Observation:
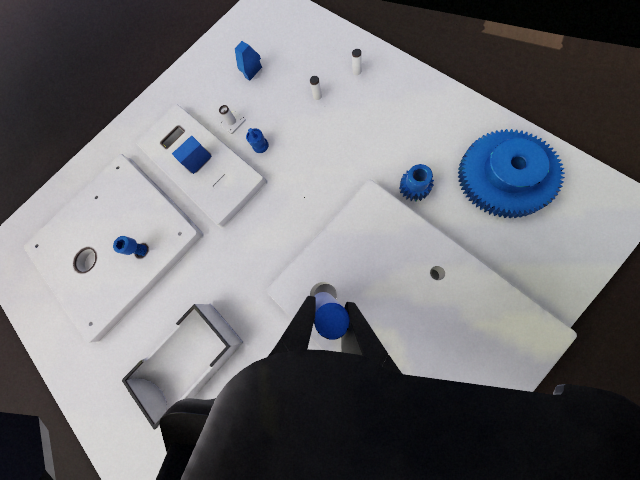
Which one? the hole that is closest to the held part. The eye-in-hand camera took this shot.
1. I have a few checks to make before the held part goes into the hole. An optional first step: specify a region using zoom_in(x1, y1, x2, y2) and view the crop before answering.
zoom_in(270, 260, 370, 360)
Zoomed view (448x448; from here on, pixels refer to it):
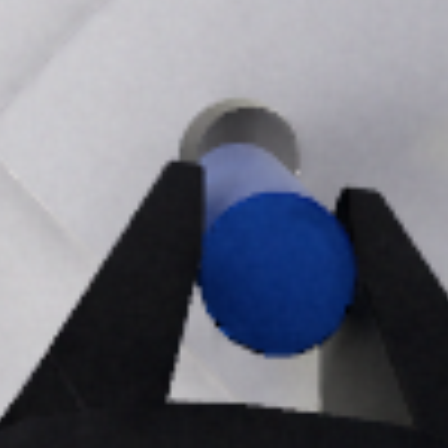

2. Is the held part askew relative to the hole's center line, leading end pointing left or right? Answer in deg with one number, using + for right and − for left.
-12

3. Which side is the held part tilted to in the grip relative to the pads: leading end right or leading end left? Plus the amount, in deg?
right, 1 degree

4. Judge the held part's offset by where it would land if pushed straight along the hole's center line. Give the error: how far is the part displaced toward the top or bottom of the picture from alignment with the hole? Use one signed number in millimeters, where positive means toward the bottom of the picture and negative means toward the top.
+6.4 mm

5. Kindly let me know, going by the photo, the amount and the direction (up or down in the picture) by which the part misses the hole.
Down, 6.4 mm

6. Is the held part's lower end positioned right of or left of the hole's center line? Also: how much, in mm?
right, 1.3 mm

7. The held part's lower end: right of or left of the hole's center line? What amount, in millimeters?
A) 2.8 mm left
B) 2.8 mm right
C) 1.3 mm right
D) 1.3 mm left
C

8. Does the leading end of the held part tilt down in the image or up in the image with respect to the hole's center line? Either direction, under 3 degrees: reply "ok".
up

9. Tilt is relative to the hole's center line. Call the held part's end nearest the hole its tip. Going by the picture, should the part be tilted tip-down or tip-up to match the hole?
tip-down
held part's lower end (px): (239, 202)
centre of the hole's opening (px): (238, 158)
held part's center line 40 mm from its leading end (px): (269, 257)
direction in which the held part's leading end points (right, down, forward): [-0.07, 0.09, 0.99]
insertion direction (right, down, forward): [0.15, 0.25, 0.96]

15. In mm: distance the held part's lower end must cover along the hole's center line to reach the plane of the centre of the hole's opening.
Unclear from nearly end-on: probably 0 to 16 mm. A side view would help.
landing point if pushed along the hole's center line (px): (247, 203)
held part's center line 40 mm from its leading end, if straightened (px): (187, 195)
